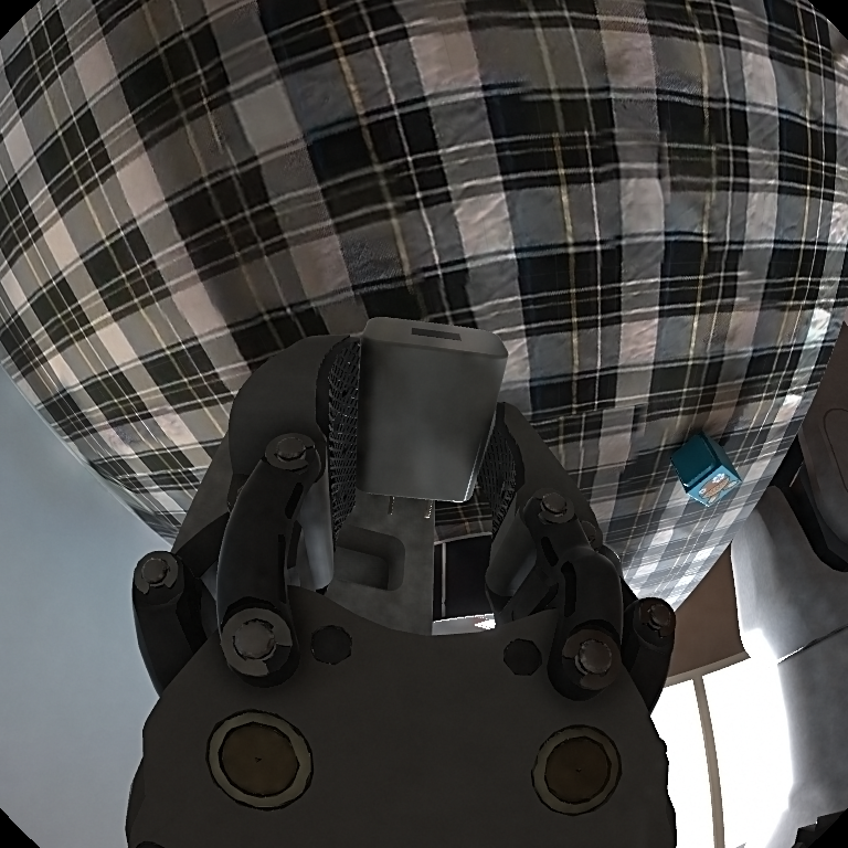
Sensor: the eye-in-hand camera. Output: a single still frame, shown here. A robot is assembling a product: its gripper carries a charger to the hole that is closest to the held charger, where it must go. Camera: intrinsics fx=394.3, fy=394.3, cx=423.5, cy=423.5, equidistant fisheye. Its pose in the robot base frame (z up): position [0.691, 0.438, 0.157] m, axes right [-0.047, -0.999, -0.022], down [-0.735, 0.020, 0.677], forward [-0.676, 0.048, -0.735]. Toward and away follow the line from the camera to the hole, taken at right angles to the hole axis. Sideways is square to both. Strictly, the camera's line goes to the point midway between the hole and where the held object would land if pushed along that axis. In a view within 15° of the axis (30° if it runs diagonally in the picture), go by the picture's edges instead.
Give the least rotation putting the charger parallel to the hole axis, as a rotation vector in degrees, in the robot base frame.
[-5, -10, -15]

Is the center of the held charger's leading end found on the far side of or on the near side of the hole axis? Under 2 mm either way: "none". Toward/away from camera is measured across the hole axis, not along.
far side

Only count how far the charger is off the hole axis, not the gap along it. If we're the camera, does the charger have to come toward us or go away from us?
toward us

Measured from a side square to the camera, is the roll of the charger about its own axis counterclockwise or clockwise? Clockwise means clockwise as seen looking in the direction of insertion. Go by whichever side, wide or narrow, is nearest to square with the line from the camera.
counterclockwise

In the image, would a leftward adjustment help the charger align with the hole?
Yes

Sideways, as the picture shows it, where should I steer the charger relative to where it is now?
Further left

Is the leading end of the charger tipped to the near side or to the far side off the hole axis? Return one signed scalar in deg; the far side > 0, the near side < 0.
-5

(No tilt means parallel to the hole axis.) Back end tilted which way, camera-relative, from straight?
Away from the camera.

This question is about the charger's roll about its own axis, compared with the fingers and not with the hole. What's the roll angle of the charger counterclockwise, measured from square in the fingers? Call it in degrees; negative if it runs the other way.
1

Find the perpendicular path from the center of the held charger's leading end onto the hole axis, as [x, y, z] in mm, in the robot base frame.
[6.1, 12.7, 12.0]

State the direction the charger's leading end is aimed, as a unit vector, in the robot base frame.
[-0.97, 0.18, 0.19]
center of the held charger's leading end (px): (408, 512)
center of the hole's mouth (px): (352, 553)
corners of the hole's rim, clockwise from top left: (306, 512), (406, 539), (402, 593), (292, 567)
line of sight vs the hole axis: 29°
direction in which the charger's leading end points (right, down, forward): [-0.13, 0.84, 0.52]
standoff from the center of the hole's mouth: 16.1 mm
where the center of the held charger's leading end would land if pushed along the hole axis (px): (392, 534)
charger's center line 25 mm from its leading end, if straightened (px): (438, 469)
